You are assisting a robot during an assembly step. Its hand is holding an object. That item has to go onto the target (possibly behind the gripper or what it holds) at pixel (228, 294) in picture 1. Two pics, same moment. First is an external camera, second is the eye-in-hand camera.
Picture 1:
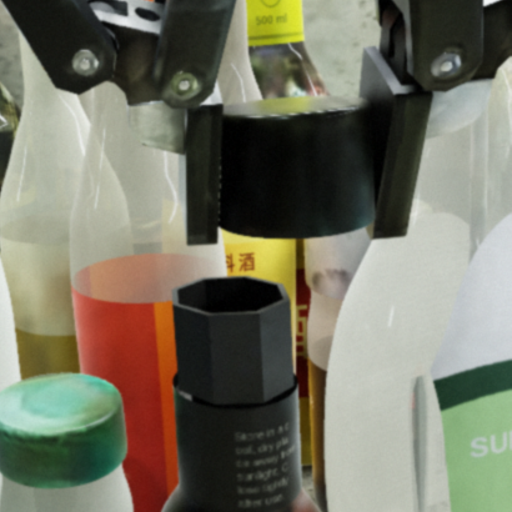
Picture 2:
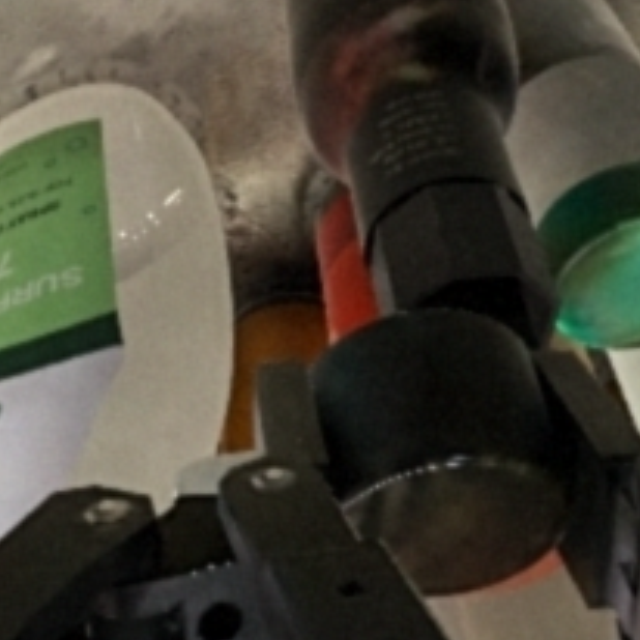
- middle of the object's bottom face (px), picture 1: (292, 218)
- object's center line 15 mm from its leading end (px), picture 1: (289, 152)
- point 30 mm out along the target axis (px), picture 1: (221, 172)
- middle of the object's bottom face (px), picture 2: (413, 390)
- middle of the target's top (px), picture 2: (473, 331)
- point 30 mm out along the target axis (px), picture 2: (514, 476)
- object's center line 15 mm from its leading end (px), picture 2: (432, 471)
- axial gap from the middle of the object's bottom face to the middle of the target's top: 20.1 mm
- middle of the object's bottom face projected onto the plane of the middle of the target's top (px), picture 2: (392, 295)
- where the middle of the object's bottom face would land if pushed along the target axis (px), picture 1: (296, 304)
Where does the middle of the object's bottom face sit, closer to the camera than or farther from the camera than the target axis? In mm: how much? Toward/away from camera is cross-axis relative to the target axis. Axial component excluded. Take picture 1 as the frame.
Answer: 7.3 mm closer
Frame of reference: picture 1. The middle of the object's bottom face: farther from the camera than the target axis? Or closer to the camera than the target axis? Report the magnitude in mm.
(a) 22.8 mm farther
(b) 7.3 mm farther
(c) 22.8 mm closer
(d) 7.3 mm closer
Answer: d
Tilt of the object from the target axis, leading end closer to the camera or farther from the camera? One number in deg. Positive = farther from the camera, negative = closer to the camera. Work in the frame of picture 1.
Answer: 0
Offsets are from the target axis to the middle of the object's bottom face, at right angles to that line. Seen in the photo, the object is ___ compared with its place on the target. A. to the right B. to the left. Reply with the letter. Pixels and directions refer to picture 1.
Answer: A
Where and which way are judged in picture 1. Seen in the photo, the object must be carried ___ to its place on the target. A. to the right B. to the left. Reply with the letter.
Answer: B
